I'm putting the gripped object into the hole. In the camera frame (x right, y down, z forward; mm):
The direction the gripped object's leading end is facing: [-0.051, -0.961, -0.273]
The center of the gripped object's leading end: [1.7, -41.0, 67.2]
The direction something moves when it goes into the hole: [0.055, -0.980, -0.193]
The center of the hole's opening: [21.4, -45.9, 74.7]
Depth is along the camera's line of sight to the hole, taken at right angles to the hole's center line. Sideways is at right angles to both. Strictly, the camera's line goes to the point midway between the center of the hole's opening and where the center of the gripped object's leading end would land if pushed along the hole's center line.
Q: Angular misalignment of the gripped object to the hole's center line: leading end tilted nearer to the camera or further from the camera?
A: Nearer
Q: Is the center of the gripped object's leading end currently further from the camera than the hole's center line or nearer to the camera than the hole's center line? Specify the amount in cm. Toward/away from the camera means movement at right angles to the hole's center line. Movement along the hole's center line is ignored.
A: 1.08 cm nearer
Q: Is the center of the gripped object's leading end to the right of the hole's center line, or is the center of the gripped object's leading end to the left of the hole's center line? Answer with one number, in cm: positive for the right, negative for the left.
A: -1.82
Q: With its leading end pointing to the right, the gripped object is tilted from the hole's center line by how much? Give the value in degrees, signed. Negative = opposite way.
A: -5
